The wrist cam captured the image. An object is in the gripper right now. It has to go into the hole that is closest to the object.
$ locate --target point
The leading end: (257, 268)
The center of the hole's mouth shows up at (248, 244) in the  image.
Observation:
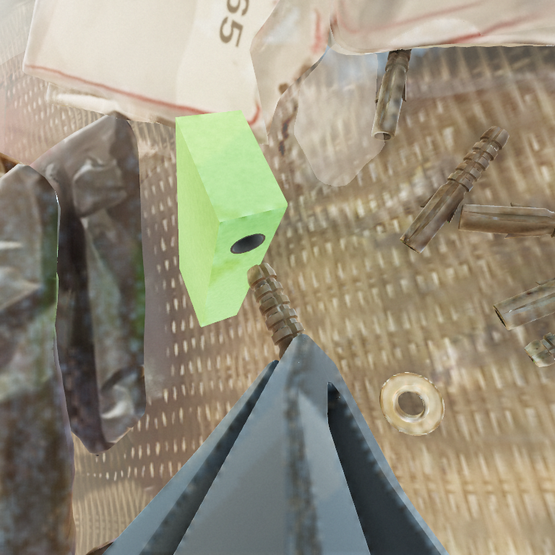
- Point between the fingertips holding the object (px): (300, 362)
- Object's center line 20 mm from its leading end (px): (284, 326)
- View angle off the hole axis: 66.9°
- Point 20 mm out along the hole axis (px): (273, 303)

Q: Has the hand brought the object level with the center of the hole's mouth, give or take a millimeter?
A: No
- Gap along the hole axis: 7.4 mm
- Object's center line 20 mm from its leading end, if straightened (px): (283, 328)
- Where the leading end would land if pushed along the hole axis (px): (248, 248)

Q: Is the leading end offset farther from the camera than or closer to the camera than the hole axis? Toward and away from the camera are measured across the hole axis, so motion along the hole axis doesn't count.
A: Farther

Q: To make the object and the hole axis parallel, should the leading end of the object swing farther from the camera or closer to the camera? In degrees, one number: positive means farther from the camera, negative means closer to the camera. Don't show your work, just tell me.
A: -5.6
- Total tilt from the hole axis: 5.8°
